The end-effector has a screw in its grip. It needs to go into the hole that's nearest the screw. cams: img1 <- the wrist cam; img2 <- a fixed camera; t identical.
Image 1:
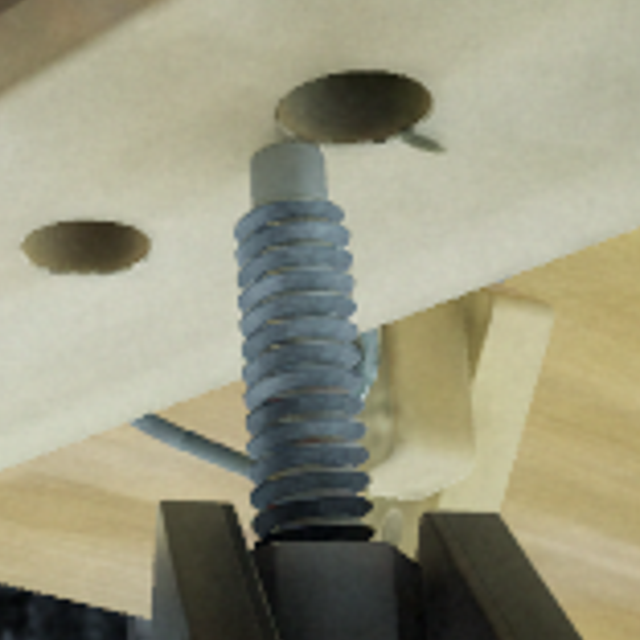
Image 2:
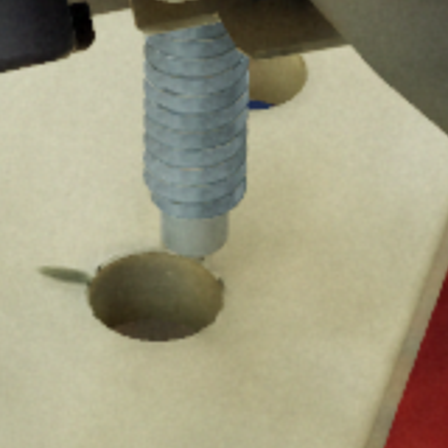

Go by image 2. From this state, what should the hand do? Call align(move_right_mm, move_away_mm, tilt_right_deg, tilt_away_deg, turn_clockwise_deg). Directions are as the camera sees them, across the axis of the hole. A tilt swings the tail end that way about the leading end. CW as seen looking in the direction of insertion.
align(-3.9, -6.1, 1, 0, 0)
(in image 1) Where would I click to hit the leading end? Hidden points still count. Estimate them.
(286, 156)
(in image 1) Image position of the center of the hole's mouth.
(354, 110)
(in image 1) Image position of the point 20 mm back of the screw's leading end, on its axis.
(300, 348)
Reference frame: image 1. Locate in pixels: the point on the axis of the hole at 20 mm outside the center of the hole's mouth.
(367, 301)
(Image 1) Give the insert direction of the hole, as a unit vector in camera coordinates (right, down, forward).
[0.01, -0.92, 0.38]
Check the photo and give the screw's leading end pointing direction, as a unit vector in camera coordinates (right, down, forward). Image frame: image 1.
[-0.01, -0.93, 0.37]
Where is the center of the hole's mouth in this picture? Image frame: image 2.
(155, 294)
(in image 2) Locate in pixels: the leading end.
(194, 237)
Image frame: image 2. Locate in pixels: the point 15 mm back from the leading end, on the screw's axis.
(195, 129)
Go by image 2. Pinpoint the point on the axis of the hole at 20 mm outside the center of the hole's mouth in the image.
(160, 151)
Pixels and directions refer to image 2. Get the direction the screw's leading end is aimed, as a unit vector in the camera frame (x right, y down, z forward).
[0.01, 0.77, 0.64]
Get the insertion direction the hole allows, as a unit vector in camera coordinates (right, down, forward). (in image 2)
[-0.01, 0.76, 0.64]
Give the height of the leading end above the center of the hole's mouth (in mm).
3
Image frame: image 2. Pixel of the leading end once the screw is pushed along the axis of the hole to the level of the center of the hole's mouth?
(193, 258)
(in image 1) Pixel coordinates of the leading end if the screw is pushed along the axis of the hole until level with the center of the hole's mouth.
(285, 129)
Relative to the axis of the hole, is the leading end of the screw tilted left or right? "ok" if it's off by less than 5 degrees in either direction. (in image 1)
ok
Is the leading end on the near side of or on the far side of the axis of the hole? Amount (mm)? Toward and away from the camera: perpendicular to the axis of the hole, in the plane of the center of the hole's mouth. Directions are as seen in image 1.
3 mm to the far side
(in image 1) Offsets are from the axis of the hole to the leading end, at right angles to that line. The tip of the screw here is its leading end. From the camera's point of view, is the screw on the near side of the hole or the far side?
The far side.
